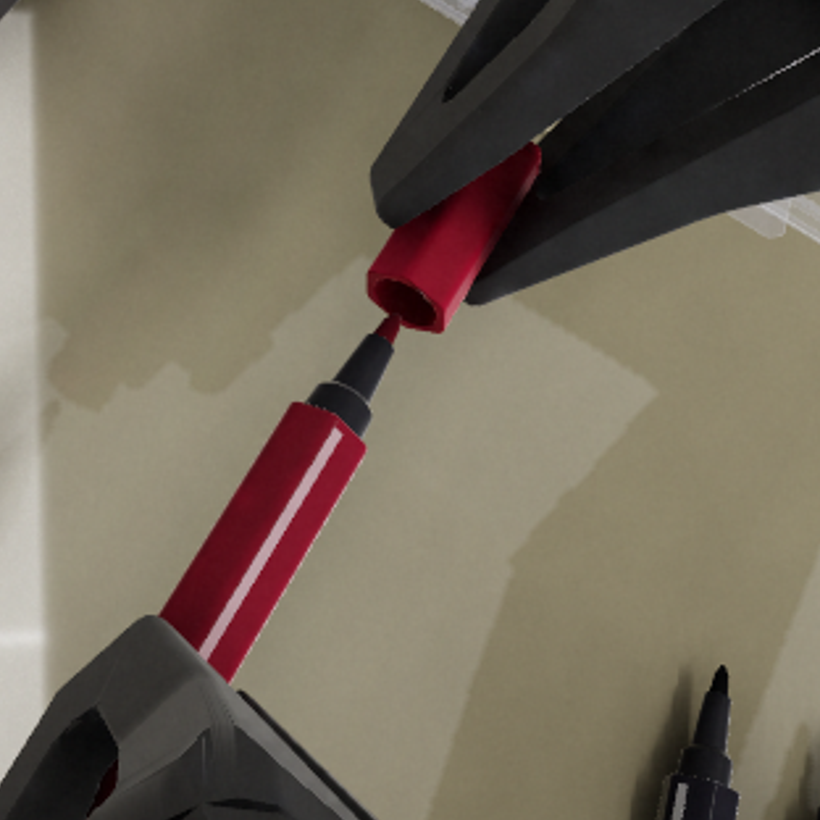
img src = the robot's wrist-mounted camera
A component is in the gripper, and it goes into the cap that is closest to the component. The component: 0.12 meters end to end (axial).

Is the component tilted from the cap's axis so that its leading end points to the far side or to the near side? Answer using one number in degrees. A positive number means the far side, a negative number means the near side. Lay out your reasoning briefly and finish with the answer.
If it were straight, the component would be seen about 63° from end-on
It's seen about 62° from end-on
Its rear end leans 63 - 62 = 1° to the near side, so its leading end points to the far side
=> 1

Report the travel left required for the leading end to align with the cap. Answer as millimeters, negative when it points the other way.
0.0

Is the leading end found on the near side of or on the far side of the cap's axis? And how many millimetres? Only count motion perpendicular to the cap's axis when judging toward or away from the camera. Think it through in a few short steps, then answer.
Leading end at x=398, y=313, cap at x=404, y=303
Gap along the axis ≈ 2.4 mm
Pushed straight in, it lands at x=408, y=297
Its miss has a component of 6.6 px to the near side
Scale that way ≈ 3.94 px/mm
Offset = 6.6 / 3.94 = 1.7 mm
=> near side, 1.7 mm

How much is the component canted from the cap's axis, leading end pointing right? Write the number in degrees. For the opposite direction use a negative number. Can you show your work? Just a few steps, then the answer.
Leading end at x=398, y=313
50 mm back along its center line: x=177, y=677
If it were straight, that would be at x=170, y=676
The difference has a component of 6.8 px right
At about 9.74 px/mm, that's 6.8 / 9.74 = 0.7 mm
Its rear end leans asin(0.7 / 50) = 1° that way, so its leading end points left
=> -1

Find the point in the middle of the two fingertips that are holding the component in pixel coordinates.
x=157, y=697

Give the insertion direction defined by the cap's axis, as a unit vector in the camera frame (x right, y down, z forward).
[0.52, -0.70, 0.49]
